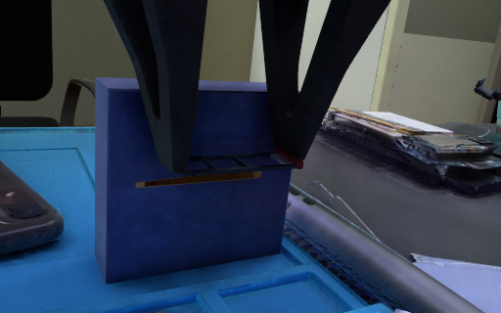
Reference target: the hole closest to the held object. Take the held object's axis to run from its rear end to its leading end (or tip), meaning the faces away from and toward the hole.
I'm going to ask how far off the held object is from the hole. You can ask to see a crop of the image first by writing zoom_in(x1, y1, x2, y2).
zoom_in(100, 60, 340, 300)
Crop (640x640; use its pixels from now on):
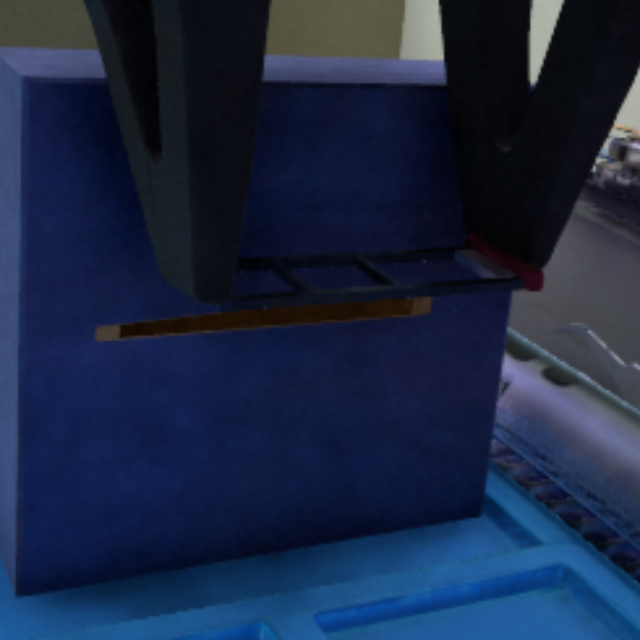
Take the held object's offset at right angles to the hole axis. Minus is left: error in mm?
4.4 mm
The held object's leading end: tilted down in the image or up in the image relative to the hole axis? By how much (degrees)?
0°
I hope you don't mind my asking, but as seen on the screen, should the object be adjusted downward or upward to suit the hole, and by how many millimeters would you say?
Downward, 11.7 mm
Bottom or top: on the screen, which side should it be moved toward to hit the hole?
bottom
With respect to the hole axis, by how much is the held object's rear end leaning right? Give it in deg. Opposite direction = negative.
0
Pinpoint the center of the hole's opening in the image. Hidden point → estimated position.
(275, 313)
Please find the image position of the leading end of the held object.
(337, 249)
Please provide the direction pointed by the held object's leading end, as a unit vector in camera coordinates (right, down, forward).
[-0.46, -0.31, 0.83]
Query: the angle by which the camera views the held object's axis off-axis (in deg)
31°
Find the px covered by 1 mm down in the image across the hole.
6.9
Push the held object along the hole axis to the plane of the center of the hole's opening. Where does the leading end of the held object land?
(303, 225)
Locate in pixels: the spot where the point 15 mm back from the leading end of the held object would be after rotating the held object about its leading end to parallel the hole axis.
(392, 288)
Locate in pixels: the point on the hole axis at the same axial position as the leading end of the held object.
(307, 342)
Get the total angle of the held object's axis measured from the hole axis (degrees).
0°
